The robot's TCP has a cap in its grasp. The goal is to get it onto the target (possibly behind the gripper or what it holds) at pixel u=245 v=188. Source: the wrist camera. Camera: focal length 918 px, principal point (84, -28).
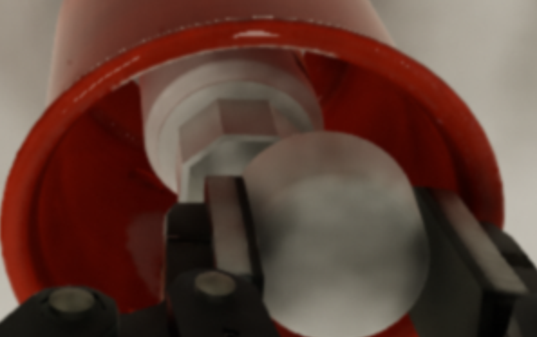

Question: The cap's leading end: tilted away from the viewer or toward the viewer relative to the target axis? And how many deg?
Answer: away, 11°
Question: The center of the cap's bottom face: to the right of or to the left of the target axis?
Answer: right
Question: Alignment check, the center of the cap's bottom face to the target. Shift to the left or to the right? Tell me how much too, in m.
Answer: left, 0.0120 m
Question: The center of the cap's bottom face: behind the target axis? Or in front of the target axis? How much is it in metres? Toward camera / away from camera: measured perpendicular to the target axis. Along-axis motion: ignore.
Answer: in front, 0.0023 m
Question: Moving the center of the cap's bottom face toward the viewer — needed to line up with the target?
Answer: no
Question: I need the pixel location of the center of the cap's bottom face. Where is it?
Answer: (321, 216)
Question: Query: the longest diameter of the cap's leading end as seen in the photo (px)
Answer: 187 px
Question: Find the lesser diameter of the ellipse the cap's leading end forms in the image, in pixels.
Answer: 165 px
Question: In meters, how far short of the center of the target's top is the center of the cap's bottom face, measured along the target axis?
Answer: 0.0144 m
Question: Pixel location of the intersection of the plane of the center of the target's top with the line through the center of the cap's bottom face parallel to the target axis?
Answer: (305, 165)
